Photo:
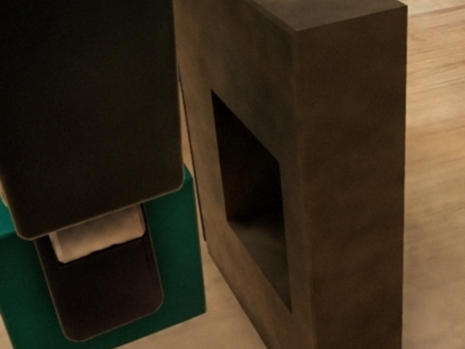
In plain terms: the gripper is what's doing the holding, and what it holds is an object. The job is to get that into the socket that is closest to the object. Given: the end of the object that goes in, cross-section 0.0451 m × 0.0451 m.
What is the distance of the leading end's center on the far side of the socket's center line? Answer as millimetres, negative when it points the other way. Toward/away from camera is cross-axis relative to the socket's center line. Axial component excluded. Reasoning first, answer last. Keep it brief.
Leading end at (170, 194), socket at (249, 196)
Gap along the axis ≈ 20.9 mm
Pushed straight in, it lands at (245, 171)
Its miss has a component of 4.6 px nearer to the camera
Scale that way ≈ 1.02 px/mm
Offset = 4.6 / 1.02 = 4.5 mm
Final answer: -4.5
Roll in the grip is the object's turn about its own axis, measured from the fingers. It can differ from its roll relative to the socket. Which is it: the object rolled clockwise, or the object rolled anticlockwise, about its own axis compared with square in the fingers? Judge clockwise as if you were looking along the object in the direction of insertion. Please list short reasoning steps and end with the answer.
Across its leading end, its midline runs from (161, 122) to (178, 255)
Square in the fingers, that would run from (156, 115) to (182, 264)
So it's rolled about 10° clockwise
Final answer: clockwise
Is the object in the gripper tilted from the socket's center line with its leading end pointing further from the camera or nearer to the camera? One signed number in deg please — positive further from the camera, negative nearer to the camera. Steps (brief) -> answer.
If it were straight, the object would be seen about 80° from end-on
It's seen about 79° from end-on
Its tail end leans 80 - 79 = 1° nearer to the camera, so its leading end points further from the camera
Final answer: 1
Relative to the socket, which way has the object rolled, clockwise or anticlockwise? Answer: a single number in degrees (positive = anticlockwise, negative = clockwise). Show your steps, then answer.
Across its leading end, its midline runs from (161, 122) to (178, 255)
Matched to the socket, that would run from (157, 116) to (182, 262)
So it's rolled about 8° clockwise
Final answer: -8
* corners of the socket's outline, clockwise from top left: (209, 86), (279, 162), (292, 315), (227, 222)
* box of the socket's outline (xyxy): [209, 86, 292, 315]
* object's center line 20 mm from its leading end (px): (91, 218)
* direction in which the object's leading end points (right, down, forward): [0.88, -0.26, 0.40]
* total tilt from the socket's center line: 1 deg
